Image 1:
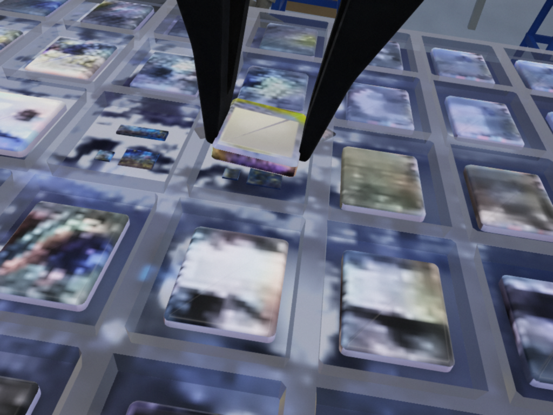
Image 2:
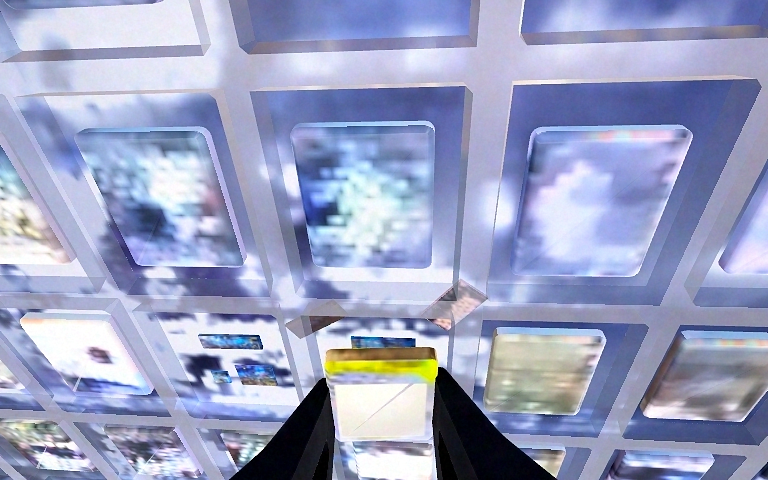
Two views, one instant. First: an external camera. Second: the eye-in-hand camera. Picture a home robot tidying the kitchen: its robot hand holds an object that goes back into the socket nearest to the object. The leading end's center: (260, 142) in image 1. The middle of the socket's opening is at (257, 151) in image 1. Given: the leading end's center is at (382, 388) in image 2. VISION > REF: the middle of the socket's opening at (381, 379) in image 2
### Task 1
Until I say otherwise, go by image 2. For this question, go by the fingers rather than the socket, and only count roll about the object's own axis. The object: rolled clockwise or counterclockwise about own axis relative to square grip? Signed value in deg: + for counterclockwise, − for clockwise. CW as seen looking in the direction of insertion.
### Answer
0.2
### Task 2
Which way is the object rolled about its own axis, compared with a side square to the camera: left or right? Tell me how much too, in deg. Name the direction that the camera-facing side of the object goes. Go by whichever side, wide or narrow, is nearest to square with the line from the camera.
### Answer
1.3° left
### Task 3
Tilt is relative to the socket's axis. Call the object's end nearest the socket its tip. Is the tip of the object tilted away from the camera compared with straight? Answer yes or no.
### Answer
yes
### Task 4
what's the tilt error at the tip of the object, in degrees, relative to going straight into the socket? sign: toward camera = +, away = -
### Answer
-1.7°
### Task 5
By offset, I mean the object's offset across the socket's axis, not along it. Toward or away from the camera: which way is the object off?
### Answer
Toward the camera
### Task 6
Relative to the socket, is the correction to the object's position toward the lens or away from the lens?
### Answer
Away from the lens
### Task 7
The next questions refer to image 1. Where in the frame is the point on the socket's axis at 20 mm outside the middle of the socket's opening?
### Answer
(263, 96)
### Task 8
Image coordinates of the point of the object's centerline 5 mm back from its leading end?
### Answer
(263, 129)
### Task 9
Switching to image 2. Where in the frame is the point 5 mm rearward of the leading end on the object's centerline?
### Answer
(382, 405)
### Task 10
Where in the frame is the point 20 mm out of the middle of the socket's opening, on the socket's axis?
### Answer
(374, 454)
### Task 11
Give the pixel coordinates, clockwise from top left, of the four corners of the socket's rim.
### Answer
(300, 315), (456, 318), (447, 430), (324, 424)
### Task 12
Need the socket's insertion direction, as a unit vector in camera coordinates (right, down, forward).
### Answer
[0.08, -0.58, 0.81]
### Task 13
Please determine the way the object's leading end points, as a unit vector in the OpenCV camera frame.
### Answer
[0.00, -0.56, 0.83]
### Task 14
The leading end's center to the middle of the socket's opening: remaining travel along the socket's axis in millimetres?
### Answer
3 mm
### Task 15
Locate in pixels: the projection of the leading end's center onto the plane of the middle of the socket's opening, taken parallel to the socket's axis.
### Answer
(383, 377)
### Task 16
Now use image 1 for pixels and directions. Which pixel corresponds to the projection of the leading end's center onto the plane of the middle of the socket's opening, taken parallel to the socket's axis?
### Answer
(259, 150)
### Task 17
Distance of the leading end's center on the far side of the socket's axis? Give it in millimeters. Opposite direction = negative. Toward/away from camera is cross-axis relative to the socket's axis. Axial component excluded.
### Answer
1
